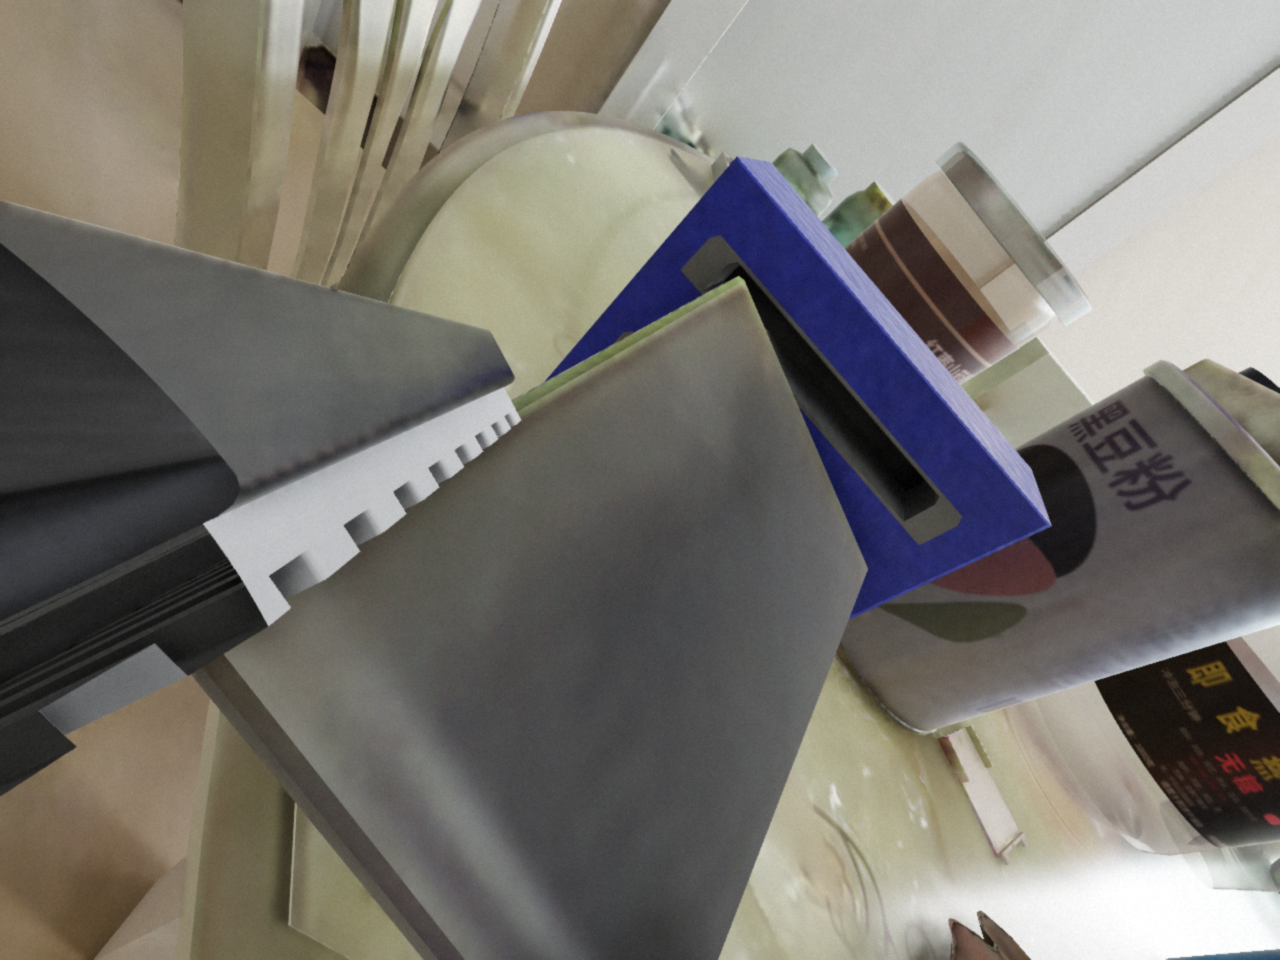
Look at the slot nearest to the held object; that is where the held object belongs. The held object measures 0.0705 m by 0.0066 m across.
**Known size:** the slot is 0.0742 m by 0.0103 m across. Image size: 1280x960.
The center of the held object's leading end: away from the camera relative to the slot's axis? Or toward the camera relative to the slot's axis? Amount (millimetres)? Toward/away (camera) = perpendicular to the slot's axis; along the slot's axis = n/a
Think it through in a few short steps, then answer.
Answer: Leading end at (797, 436), slot at (821, 394)
Gap along the axis ≈ 18.6 mm
Pushed straight in, it lands at (812, 409)
Its miss has a component of 17.6 px away from the camera
Scale that way ≈ 4.1 px/mm
Offset = 17.6 / 4.1 = 4.3 mm
Final answer: Away, 4.3 mm

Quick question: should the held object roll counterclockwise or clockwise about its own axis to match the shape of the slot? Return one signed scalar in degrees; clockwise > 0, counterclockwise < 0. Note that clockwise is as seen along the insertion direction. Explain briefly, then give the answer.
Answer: Across its leading end, its midline runs from (730, 280) to (856, 571)
Matched to the slot, that would run from (690, 310) to (903, 559)
So it's rolled about 18° clockwise
Final answer: -18

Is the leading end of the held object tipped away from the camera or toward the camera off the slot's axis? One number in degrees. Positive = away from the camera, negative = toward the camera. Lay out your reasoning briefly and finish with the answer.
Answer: Leading end at (797, 436)
50 mm back along its center line: (695, 572)
If it were straight, that would be at (732, 557)
The difference has a component of 33.4 px away from the camera
At about 5.39 px/mm, that's 33.4 / 5.39 = 6.2 mm
Its tail end leans asin(6.2 / 50) = 7° that way, so its leading end points toward the camera
Final answer: -7
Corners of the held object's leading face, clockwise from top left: (716, 287), (744, 273), (871, 570), (843, 573)
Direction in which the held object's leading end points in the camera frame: [0.51, -0.47, 0.72]
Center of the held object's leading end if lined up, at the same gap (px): (807, 419)
